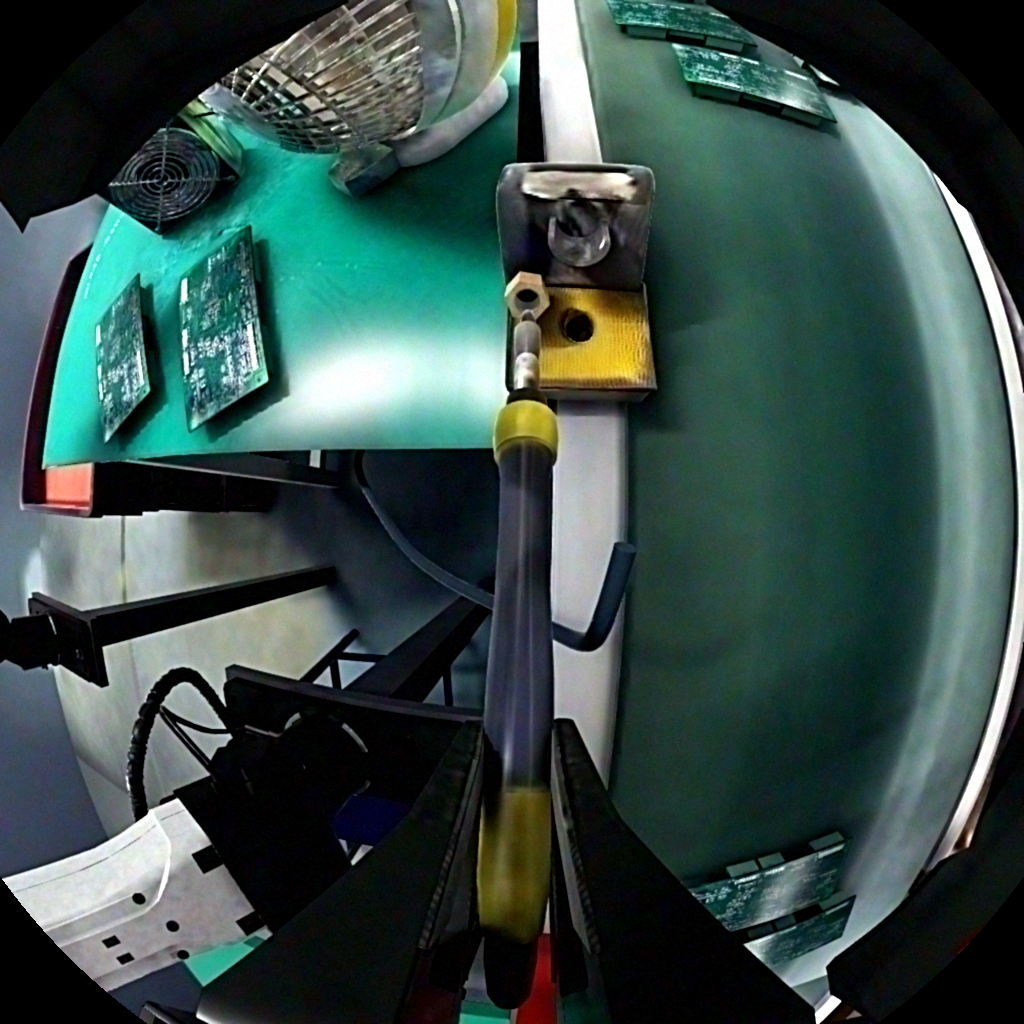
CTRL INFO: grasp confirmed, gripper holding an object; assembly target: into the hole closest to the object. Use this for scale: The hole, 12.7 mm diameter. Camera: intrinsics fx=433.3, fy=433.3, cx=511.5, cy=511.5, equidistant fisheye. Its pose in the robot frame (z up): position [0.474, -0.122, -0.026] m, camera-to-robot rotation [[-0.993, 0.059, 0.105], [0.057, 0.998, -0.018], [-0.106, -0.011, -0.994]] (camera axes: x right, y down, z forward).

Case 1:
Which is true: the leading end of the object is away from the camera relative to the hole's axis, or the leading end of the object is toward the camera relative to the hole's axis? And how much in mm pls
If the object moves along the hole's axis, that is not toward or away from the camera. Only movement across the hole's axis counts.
3 mm toward
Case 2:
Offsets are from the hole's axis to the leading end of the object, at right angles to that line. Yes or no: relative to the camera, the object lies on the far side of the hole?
No
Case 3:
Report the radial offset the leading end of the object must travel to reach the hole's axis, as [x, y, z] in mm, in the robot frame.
[0.7, 1.8, -1.8]
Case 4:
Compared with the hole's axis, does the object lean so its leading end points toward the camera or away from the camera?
toward
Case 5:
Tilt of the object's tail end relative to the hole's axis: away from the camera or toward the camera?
away
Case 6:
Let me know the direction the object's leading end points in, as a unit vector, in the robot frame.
[-0.03, -0.85, -0.53]
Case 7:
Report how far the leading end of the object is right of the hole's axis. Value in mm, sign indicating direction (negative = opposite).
0
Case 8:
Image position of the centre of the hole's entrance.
(527, 301)
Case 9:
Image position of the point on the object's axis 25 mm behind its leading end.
(527, 343)
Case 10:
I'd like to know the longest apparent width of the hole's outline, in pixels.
26
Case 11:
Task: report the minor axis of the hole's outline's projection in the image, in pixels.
24
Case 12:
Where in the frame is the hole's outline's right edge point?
(540, 301)
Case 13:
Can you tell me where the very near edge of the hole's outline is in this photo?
(527, 288)
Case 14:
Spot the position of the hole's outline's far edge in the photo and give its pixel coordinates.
(527, 313)
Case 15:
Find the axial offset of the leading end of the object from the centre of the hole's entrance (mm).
27
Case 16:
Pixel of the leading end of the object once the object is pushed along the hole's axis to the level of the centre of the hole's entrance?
(528, 296)
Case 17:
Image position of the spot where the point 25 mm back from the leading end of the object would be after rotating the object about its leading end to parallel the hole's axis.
(527, 329)
